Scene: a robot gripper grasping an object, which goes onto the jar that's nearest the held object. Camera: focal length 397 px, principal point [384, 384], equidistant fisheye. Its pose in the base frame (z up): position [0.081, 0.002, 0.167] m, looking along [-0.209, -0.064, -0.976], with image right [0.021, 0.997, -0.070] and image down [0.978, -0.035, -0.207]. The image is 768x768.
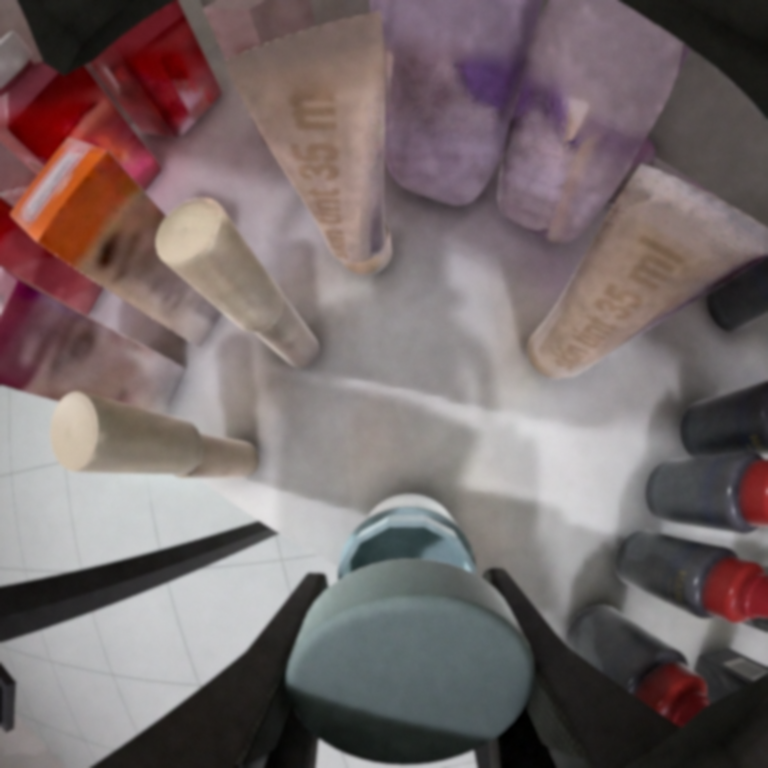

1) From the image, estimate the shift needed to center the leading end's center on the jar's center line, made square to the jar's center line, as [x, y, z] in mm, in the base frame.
[-5.5, -0.8, 0.0]
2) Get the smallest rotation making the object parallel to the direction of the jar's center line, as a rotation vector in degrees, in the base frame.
[3, -11, 0]
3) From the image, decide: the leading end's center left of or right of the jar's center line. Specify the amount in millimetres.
1 mm right
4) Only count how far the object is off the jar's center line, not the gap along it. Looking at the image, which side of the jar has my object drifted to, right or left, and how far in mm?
Right, 1 mm
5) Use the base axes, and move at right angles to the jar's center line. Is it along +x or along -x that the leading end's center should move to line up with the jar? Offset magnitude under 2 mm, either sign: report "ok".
-x
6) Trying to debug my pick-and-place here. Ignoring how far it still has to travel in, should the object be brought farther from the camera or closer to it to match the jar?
Closer
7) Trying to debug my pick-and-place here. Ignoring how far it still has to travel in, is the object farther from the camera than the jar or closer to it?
Farther
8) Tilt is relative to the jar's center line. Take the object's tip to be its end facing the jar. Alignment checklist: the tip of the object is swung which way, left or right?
left
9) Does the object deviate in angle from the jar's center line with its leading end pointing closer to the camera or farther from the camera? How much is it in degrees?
11° closer
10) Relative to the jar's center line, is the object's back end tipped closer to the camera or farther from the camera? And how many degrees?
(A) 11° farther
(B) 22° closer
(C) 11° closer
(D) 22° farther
A
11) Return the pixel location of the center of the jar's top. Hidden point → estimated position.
[406, 588]
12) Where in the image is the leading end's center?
[408, 647]
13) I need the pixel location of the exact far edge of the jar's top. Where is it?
[403, 649]
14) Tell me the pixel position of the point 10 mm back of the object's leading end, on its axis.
[410, 678]
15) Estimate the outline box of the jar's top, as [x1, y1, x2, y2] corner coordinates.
[337, 520, 476, 648]
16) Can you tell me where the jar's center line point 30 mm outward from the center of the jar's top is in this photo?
[403, 634]
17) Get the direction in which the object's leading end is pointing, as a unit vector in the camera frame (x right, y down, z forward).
[0.02, 0.02, 1.00]
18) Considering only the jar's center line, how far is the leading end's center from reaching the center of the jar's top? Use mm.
24 mm
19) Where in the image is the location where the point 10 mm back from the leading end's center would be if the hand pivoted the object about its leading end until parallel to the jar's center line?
[407, 670]
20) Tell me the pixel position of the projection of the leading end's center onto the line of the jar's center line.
[404, 623]
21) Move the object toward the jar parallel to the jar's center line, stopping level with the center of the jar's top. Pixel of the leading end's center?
[409, 607]
